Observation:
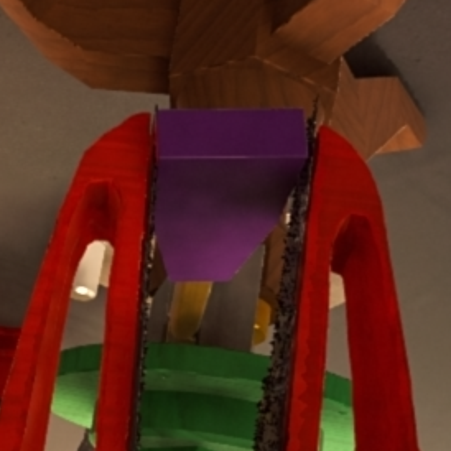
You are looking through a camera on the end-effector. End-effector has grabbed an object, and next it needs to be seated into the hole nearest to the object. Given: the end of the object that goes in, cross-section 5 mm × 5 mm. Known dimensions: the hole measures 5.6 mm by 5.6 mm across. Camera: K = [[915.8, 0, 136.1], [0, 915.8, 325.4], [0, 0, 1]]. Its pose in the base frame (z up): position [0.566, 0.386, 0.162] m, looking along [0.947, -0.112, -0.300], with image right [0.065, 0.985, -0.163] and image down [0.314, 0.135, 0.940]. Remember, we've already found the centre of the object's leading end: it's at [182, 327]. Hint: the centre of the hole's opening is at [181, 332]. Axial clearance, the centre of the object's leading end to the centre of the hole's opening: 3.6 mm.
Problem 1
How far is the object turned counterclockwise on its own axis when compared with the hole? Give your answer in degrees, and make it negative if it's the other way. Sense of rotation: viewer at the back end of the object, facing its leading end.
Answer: 10
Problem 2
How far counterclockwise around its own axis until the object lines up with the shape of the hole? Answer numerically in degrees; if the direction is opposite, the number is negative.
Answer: -10
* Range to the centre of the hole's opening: 17.2 cm
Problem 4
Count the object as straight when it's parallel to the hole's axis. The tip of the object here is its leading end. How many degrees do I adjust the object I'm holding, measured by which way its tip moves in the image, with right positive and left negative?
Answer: 5°
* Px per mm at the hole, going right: 5.3
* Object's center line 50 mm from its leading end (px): [209, 220]
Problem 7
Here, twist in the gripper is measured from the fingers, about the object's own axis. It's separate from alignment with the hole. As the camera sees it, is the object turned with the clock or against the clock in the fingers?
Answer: against
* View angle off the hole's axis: 18 deg
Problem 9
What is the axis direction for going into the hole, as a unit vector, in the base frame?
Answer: [1.00, 0.00, 0.00]
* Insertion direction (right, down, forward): [0.06, 0.31, 0.95]
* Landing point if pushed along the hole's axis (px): [182, 333]
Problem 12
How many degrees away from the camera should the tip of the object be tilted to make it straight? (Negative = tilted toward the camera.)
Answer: -2°
